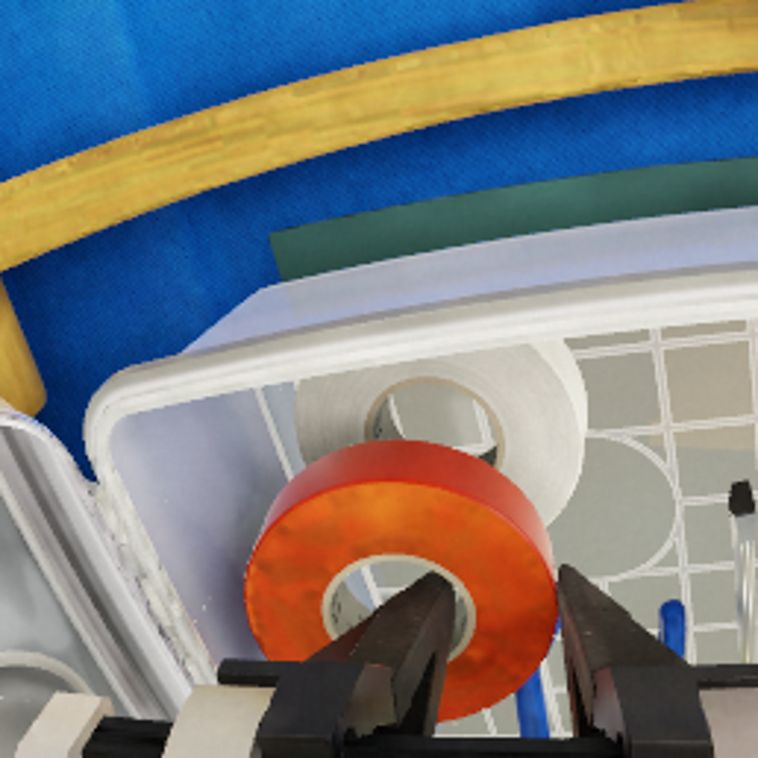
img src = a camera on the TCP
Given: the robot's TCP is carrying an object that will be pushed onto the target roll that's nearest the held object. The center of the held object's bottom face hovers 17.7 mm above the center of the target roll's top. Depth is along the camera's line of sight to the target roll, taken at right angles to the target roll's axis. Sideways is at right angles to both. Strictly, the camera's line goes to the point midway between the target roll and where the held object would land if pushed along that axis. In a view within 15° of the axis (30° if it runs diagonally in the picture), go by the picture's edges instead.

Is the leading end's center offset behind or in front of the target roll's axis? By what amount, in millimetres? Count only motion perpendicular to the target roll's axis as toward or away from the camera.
behind, 27 mm
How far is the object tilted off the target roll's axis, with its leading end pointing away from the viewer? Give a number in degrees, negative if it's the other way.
6
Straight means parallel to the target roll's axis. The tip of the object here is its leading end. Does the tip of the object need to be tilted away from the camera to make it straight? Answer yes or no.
no
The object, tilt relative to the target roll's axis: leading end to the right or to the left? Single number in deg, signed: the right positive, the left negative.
-8
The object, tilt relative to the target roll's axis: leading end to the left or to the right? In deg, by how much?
left, 8 degrees
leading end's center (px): (404, 569)
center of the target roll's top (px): (433, 441)
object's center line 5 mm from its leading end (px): (403, 581)
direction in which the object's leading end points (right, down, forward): [0.00, -0.52, 0.85]
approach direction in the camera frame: [0.16, -0.55, 0.82]
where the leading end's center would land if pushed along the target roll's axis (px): (420, 528)
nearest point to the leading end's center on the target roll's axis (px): (417, 480)
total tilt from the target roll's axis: 9 degrees
